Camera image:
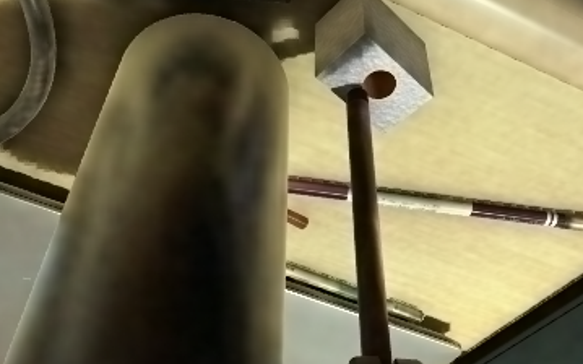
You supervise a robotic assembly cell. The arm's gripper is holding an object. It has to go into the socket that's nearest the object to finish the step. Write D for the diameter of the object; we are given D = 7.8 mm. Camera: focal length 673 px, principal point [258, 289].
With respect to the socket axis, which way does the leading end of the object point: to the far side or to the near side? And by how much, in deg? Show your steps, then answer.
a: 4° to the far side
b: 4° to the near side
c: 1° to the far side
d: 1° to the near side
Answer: Leading end at [356, 95]
50 mm back along its center line: [364, 200]
If it were straight, that would be at [361, 191]
The difference has a component of 9.4 px to the far side
At about 2.39 px/mm, that's 9.4 / 2.39 = 3.9 mm
Its back end leans asin(3.9 / 50) = 4° that way, so its leading end points to the near side
=> b

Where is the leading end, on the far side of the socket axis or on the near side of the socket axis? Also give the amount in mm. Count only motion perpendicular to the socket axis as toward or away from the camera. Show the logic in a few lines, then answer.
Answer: Leading end at [356, 95], socket at [379, 85]
Gap along the axis ≈ 2.0 mm
Pushed straight in, it lands at [356, 91]
Its miss has a component of 4.0 px to the far side
Scale that way ≈ 2.43 px/mm
Offset = 4.0 / 2.43 = 1.6 mm
=> 1.6 mm to the far side

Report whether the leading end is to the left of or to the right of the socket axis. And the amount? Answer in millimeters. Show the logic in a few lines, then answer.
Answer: Leading end at [356, 95], socket at [379, 85]
Gap along the axis ≈ 2.0 mm
Pushed straight in, it lands at [356, 91]
Its miss has a component of 23.1 px left
Scale that way ≈ 2.88 px/mm
Offset = 23.1 / 2.88 = 8.0 mm
=> 8.0 mm left

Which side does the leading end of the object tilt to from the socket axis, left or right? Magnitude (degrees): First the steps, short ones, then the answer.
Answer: Leading end at [356, 95]
50 mm back along its center line: [364, 200]
If it were straight, that would be at [361, 191]
The difference has a component of 2.6 px right
At about 3.29 px/mm, that's 2.6 / 3.29 = 0.8 mm
Its back end leans asin(0.8 / 50) = 1° that way, so its leading end points left
=> 1° left

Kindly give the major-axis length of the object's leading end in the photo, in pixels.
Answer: 23

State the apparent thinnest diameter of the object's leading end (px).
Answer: 18

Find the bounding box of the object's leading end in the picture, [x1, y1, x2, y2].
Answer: [345, 86, 367, 103]

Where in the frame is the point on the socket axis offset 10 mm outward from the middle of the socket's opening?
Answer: [380, 102]

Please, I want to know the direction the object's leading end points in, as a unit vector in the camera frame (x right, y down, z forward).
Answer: [0.04, -0.82, 0.57]
